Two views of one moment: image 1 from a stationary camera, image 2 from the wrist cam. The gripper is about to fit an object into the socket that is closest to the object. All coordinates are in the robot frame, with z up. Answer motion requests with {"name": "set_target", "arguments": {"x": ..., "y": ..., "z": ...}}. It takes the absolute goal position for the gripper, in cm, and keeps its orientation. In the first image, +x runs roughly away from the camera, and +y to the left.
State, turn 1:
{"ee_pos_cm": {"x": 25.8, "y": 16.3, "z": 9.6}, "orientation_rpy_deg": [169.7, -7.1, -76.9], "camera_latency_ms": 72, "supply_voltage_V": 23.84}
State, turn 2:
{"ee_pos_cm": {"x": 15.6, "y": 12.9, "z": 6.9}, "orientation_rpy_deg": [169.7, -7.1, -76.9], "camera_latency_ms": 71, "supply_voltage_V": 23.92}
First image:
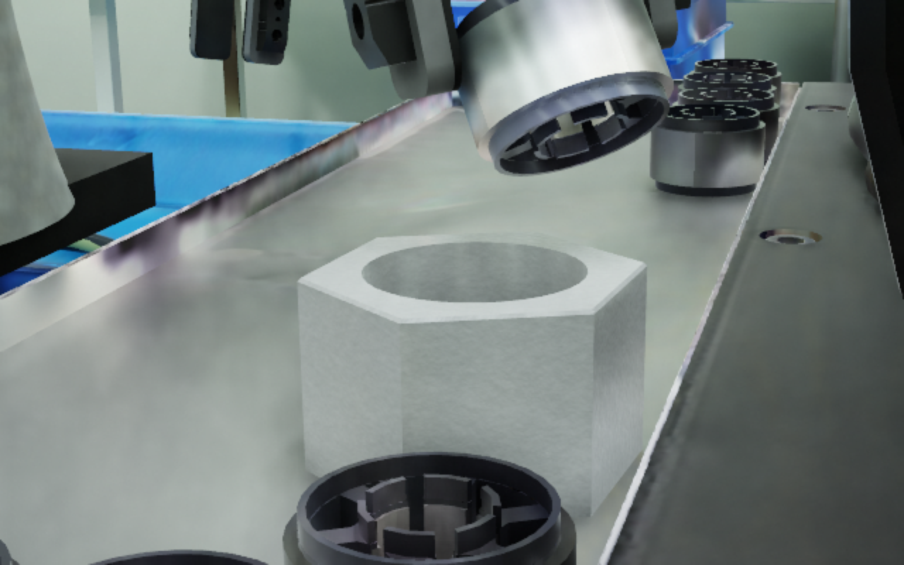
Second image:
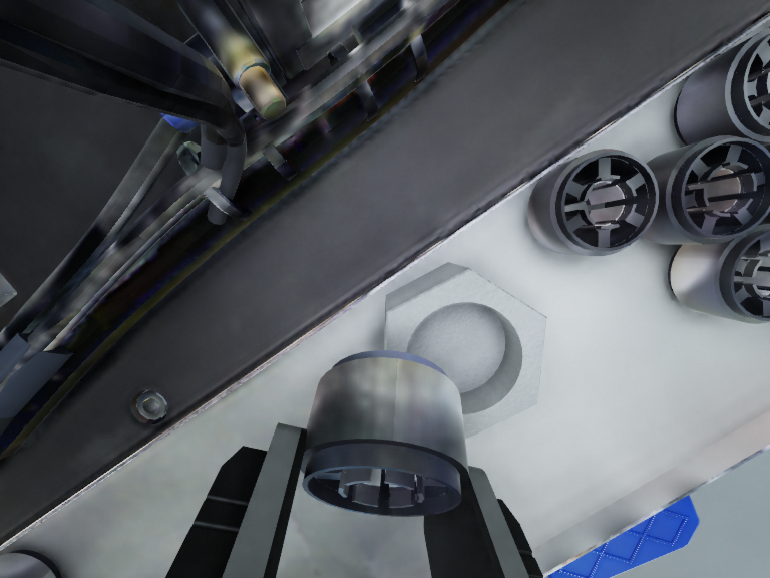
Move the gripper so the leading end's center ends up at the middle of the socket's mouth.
{"name": "set_target", "arguments": {"x": 14.3, "y": 15.0, "z": 5.0}}
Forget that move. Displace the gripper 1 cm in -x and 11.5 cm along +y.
{"name": "set_target", "arguments": {"x": 14.6, "y": 24.4, "z": 6.9}}
